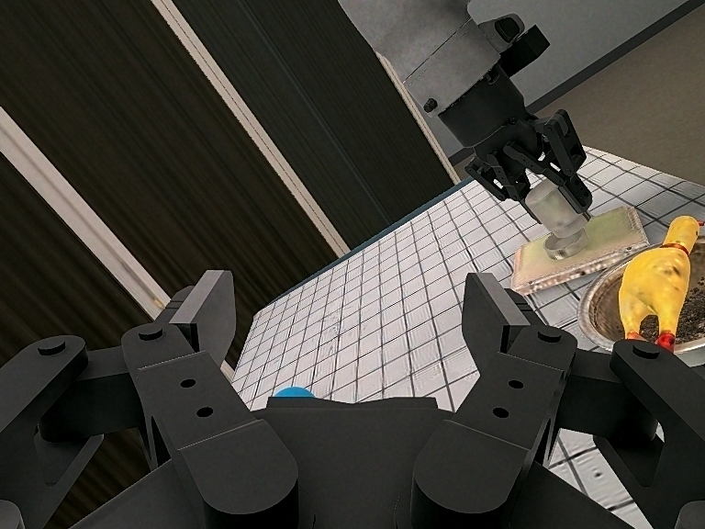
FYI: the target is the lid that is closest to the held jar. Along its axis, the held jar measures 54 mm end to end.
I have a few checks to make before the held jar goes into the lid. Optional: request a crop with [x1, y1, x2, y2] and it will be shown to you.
[520, 150, 650, 280]
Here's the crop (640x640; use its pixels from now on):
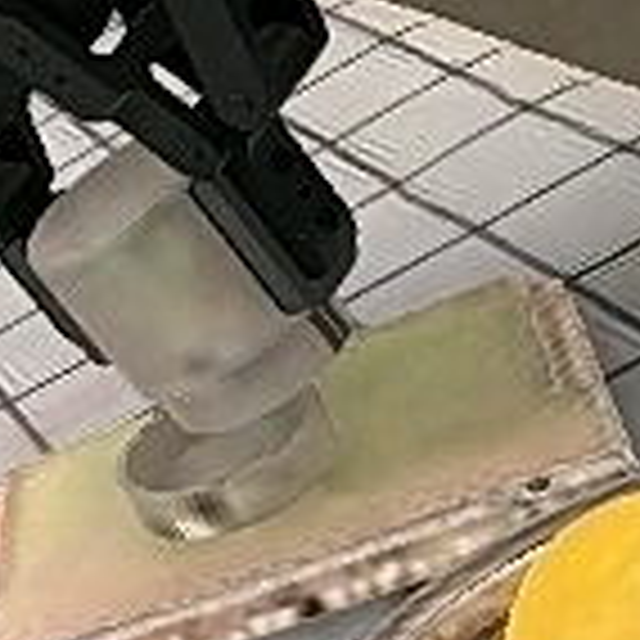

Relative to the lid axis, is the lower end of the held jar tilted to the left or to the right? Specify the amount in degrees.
10° right

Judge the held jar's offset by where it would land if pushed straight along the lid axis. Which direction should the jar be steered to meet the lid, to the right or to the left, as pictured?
It should be steered to the left.

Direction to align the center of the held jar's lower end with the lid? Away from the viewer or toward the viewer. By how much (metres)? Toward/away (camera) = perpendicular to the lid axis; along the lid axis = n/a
Hard to tell from this view: somewhere between 0.0030 m away and 0.0130 m away. A closer look or another angle would help.

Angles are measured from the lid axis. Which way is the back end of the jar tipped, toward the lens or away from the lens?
Away from the lens
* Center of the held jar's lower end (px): (263, 368)
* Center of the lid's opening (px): (214, 433)
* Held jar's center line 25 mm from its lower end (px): (195, 285)
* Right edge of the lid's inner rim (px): (307, 390)
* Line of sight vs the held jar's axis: 67°
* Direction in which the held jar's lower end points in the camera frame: [0.68, 0.71, 0.19]
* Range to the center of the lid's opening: 60.6 cm
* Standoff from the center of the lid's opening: 0.0148 m
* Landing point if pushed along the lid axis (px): (292, 422)
